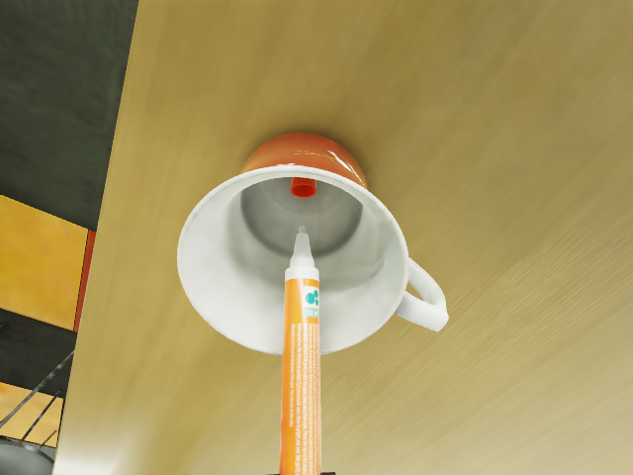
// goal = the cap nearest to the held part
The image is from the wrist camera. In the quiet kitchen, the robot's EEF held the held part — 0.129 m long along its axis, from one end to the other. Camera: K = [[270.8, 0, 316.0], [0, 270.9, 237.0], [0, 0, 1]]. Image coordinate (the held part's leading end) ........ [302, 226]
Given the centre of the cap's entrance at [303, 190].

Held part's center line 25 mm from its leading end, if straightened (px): [301, 272]
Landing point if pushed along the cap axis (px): [303, 188]
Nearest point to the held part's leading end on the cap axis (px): [303, 228]
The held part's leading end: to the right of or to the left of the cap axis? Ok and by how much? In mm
0.3 mm left
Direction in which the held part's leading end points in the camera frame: [-0.01, -0.92, 0.40]
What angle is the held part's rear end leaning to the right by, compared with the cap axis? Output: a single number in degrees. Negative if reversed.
1
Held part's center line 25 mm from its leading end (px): [302, 271]
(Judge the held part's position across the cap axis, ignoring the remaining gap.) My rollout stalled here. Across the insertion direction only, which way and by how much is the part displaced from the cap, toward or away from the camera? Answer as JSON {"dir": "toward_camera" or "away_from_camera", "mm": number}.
{"dir": "toward_camera", "mm": 2.4}
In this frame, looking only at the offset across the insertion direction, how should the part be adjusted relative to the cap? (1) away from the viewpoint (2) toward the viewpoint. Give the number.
1
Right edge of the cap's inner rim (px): [314, 191]
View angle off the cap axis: 58°
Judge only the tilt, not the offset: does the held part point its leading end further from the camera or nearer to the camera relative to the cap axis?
Further
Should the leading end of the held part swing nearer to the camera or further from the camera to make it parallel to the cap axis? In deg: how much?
2° nearer
